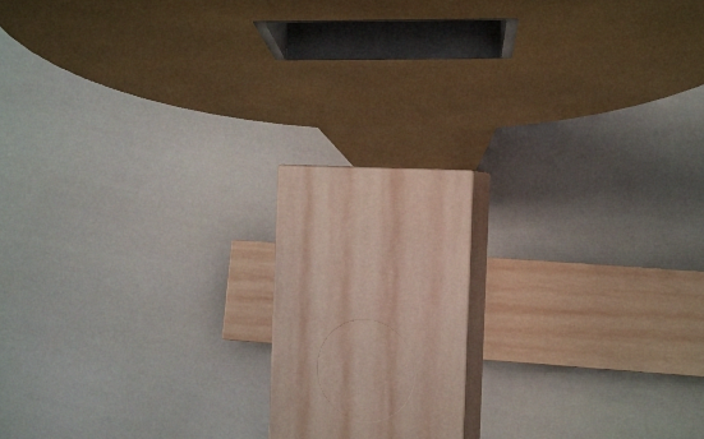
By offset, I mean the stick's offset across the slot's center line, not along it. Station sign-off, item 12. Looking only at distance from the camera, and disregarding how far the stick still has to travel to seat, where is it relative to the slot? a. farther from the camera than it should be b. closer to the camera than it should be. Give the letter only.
a
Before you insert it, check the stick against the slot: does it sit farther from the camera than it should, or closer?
Farther
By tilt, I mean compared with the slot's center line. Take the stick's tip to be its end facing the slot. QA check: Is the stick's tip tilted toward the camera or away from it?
The tip is tilted 10° toward the camera.
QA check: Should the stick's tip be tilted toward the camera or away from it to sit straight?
The tip should be tilted 10° away from the camera.
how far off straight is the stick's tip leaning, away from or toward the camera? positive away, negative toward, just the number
-10°
